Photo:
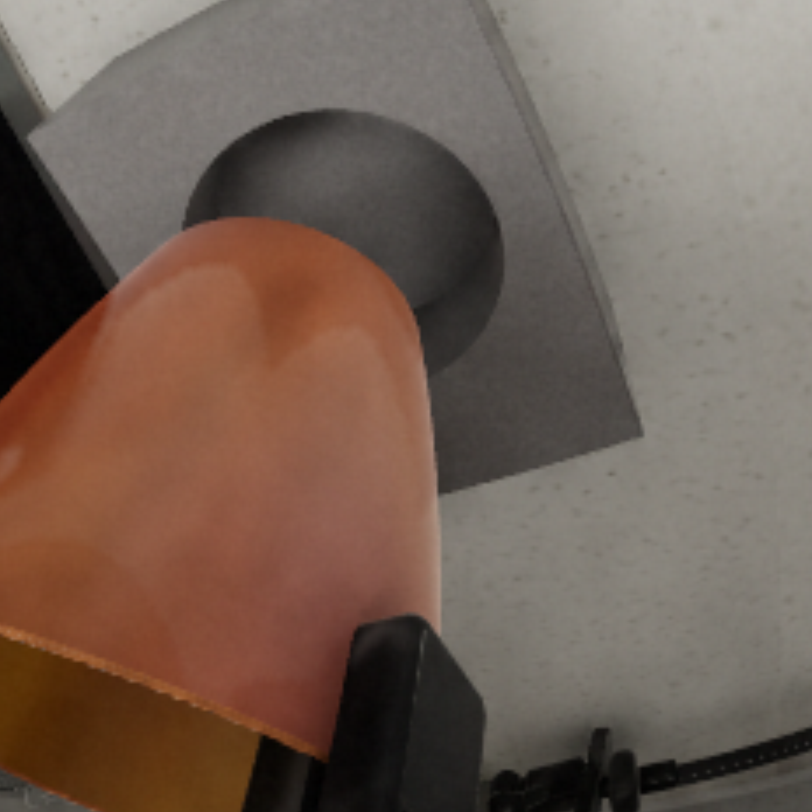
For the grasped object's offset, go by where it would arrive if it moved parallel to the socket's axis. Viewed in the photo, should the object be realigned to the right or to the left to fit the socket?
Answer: Right
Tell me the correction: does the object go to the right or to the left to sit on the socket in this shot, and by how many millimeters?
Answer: To the right, 8 millimeters
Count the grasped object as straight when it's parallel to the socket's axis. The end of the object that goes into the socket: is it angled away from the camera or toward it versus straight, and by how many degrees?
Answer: Toward the camera, 12.0°
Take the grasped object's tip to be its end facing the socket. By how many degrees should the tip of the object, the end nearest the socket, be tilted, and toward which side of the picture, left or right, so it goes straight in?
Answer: 2.6° to the left
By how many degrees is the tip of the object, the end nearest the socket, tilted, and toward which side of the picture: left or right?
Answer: 2.6° to the right
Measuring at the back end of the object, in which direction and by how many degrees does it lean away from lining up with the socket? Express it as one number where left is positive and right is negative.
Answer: +2.6°
